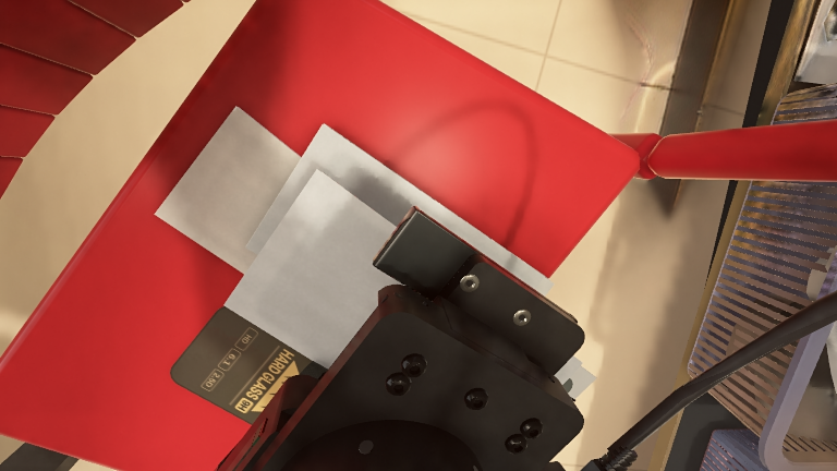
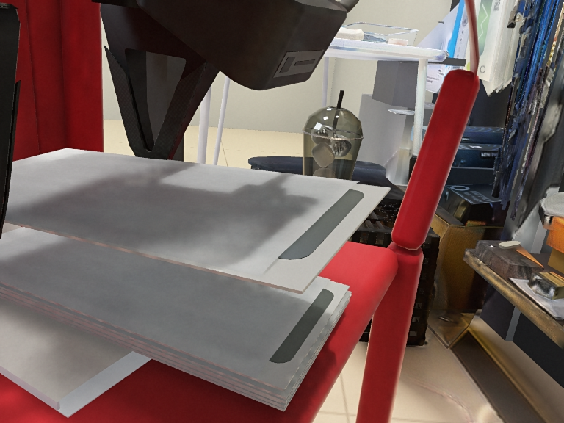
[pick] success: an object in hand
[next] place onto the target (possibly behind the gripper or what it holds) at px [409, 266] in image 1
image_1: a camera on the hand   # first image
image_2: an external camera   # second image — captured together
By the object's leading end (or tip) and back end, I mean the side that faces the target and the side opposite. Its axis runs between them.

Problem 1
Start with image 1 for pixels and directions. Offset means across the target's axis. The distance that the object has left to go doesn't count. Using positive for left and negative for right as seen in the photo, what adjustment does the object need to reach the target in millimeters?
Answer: -7.5 mm

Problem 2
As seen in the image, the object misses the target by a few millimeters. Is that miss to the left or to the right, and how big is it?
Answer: To the left, 7.5 mm

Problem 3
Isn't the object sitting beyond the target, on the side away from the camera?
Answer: Yes

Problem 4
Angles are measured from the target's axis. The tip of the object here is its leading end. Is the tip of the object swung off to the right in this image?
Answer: Yes.

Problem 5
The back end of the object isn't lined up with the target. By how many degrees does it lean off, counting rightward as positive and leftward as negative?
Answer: -7°

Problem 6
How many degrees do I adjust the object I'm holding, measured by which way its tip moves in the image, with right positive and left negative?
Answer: -7°

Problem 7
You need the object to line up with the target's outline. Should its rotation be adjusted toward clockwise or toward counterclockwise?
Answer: It should be adjusted toward counterclockwise.

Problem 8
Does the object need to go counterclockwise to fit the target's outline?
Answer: Yes
